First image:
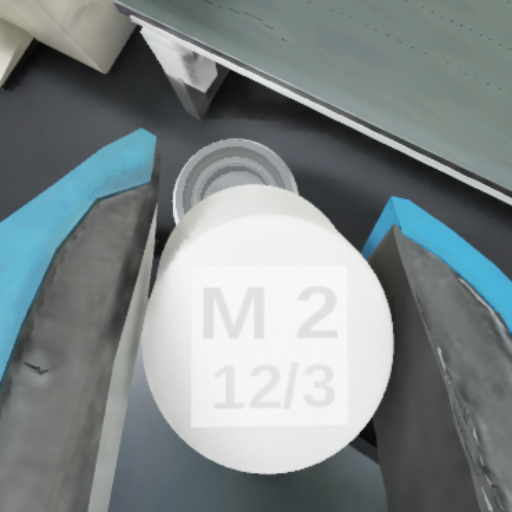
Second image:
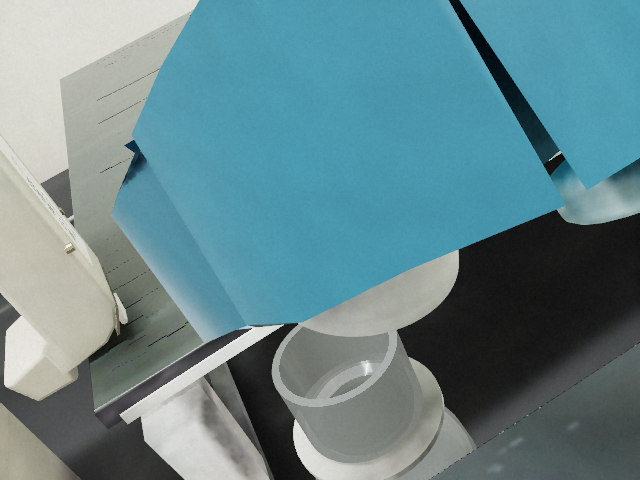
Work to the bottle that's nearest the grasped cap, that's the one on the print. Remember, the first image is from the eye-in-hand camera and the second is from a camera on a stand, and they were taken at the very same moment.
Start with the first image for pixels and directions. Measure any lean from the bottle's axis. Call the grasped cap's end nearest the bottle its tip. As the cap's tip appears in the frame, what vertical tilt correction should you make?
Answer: Tip tilted down

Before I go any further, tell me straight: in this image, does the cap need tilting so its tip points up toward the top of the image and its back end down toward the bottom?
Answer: No

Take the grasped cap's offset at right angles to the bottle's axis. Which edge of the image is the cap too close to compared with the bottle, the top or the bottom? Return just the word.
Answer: bottom

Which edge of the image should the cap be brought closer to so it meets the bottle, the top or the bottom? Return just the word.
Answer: top

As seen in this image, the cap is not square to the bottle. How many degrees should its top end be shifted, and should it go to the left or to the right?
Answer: 3 degrees, to the left

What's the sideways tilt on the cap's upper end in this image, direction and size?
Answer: Right, 3°

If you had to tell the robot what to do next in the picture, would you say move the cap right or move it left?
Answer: I'd say move it left.

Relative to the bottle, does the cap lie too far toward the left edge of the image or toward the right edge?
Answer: It lies too far toward the right edge.

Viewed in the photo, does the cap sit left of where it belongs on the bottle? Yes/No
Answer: No
